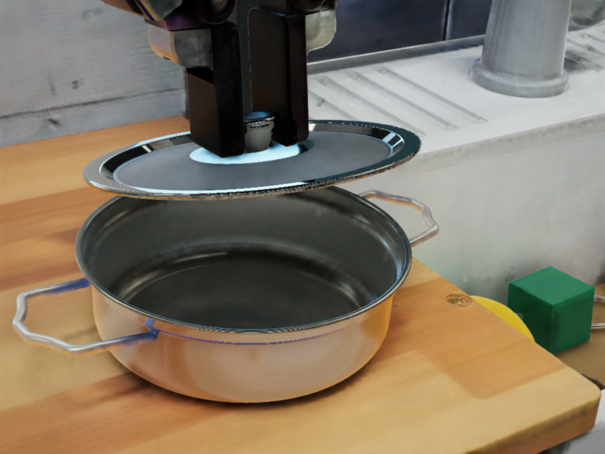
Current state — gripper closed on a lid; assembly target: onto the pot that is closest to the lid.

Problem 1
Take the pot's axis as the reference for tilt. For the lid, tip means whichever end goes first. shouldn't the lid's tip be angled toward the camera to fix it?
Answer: no
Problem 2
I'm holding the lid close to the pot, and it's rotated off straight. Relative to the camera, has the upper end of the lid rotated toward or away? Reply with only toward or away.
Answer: away
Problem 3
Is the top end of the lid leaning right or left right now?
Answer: Left
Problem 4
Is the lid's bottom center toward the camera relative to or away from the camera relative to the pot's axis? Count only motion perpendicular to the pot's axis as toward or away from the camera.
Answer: Away
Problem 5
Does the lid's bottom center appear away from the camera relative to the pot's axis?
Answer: Yes
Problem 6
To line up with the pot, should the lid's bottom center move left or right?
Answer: Left
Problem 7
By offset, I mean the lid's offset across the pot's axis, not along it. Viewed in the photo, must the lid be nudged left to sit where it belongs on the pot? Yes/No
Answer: Yes
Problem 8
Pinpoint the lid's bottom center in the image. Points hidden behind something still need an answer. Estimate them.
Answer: [253, 162]
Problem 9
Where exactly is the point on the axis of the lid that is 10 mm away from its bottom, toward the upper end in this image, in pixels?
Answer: [249, 128]
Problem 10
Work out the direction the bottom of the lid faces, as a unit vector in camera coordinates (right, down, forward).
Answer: [0.08, 0.96, 0.27]
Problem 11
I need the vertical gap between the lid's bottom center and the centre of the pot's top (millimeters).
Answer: 23.2
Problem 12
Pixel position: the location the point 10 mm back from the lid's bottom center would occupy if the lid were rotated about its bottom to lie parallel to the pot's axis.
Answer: [254, 130]
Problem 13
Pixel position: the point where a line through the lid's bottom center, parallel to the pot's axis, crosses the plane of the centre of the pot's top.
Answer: [250, 231]
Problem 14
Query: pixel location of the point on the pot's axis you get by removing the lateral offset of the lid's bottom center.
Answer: [247, 169]
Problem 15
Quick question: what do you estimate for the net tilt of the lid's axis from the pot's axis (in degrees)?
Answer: 14
